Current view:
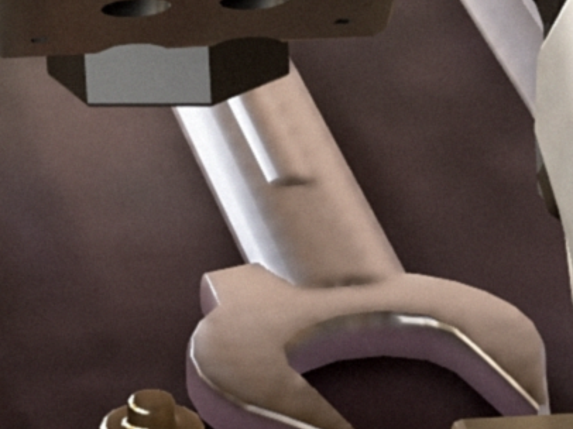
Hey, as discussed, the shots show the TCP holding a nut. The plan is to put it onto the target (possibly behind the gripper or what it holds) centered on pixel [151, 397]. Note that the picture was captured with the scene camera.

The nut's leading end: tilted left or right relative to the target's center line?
Right
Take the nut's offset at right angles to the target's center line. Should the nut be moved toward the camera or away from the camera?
toward the camera
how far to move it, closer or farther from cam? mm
closer, 1.5 mm
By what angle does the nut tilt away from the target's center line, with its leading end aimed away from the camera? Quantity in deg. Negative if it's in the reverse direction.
-7.0
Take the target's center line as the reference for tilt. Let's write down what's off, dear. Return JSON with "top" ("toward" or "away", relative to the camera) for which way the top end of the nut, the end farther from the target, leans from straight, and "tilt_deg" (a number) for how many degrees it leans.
{"top": "away", "tilt_deg": 7.0}
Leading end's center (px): (168, 76)
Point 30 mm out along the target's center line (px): (147, 134)
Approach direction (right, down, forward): [0.03, 0.92, 0.40]
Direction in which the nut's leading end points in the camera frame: [0.07, 0.96, 0.28]
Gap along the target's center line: 35.8 mm
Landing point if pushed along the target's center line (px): (172, 391)
